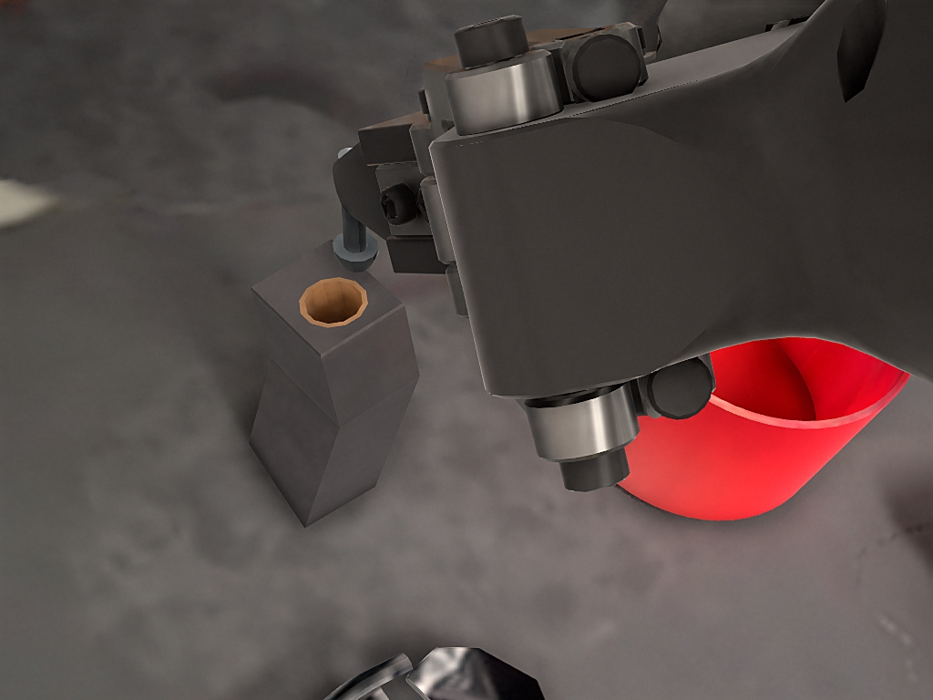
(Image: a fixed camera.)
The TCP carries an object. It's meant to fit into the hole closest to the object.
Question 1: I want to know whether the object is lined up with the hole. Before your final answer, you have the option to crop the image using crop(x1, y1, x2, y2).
crop(260, 150, 480, 370)
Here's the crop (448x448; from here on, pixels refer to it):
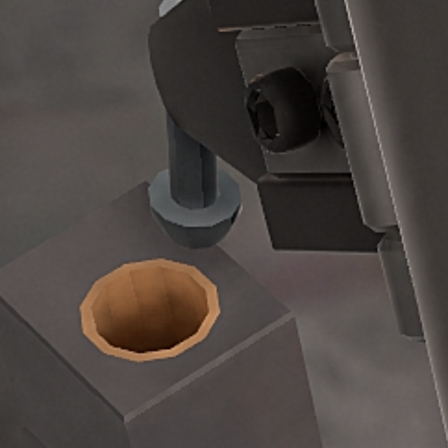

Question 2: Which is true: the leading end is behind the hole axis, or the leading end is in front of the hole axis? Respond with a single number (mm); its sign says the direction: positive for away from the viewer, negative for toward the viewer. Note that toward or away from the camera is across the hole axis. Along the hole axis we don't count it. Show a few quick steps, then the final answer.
Leading end at (196, 229), hole at (149, 309)
Gap along the axis ≈ 6.0 mm
Pushed straight in, it lands at (209, 282)
Its miss has a component of 12.0 px away from the viewer
Scale that way ≈ 8.8 px/mm
Offset = 12.0 / 8.8 = 1.4 mm
=> 1.4

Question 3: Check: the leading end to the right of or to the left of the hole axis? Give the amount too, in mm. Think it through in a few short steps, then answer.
Leading end at (196, 229), hole at (149, 309)
Gap along the axis ≈ 6.0 mm
Pushed straight in, it lands at (209, 282)
Its miss has a component of 64.2 px to the right
Scale that way ≈ 12.52 px/mm
Offset = 64.2 / 12.52 = 5.1 mm
=> right, 5.1 mm

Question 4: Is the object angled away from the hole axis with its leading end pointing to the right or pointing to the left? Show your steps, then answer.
Leading end at (196, 229)
10 mm back along its center line: (191, 135)
If it were straight, that would be at (175, 137)
The difference has a component of 16.3 px to the right
At about 13.0 px/mm, that's 16.3 / 13.0 = 1.3 mm
Its back end leans asin(1.3 / 10) = 7° that way, so its leading end points to the left
=> left
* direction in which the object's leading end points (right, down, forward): [0.00, 0.69, 0.73]
